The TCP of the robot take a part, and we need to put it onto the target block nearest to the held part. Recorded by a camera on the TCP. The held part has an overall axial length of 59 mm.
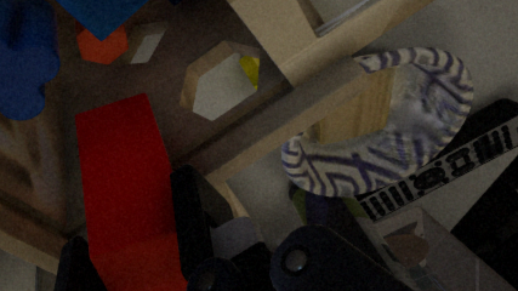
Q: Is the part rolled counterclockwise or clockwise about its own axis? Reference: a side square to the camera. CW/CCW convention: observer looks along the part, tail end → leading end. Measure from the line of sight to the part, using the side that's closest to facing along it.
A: counterclockwise
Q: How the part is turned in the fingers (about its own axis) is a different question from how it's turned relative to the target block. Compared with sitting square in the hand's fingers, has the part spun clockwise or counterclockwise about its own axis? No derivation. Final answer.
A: clockwise
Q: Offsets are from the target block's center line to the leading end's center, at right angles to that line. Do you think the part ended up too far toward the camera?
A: No
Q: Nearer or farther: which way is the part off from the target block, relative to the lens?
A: Farther
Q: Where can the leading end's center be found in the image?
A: (119, 128)
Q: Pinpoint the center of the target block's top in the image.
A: (103, 43)
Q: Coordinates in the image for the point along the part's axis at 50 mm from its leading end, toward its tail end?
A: (143, 243)
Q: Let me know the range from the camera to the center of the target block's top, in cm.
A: 20.8 cm
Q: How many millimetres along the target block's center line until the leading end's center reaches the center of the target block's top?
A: 52 mm
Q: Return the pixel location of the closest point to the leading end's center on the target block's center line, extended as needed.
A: (117, 114)
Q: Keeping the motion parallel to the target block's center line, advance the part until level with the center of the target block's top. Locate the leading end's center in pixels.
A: (105, 56)
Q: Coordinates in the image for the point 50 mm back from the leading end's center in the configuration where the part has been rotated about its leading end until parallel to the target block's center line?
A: (142, 244)
